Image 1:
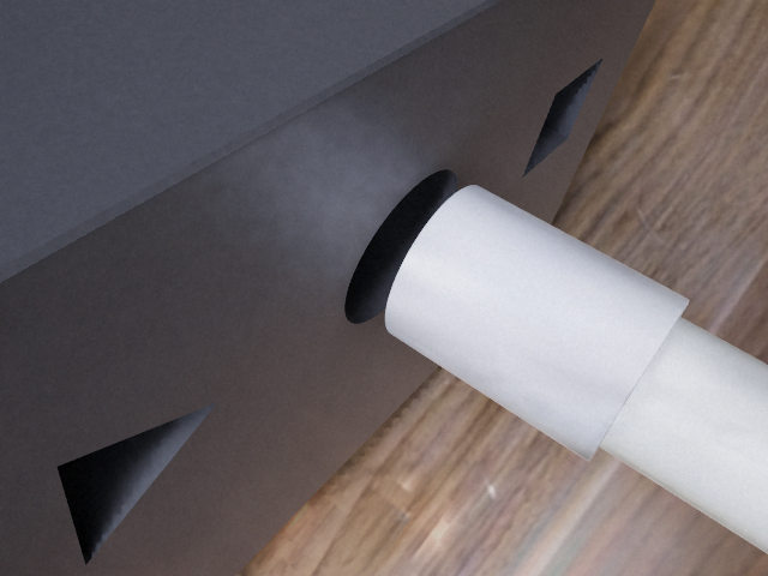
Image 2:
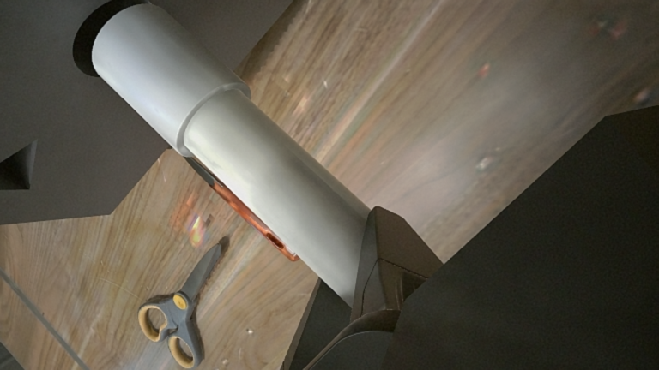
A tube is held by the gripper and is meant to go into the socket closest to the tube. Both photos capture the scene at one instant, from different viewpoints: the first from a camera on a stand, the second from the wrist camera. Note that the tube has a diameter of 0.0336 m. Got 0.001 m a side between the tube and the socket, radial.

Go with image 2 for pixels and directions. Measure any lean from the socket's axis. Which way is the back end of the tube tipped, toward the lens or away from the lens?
Toward the lens
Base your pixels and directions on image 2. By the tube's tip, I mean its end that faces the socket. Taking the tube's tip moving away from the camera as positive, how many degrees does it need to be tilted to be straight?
-3.6°
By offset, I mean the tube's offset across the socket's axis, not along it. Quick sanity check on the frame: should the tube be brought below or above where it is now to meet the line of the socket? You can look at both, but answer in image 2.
Below
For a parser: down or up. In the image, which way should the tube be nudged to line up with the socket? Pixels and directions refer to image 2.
down
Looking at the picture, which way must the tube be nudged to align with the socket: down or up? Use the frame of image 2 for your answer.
Down
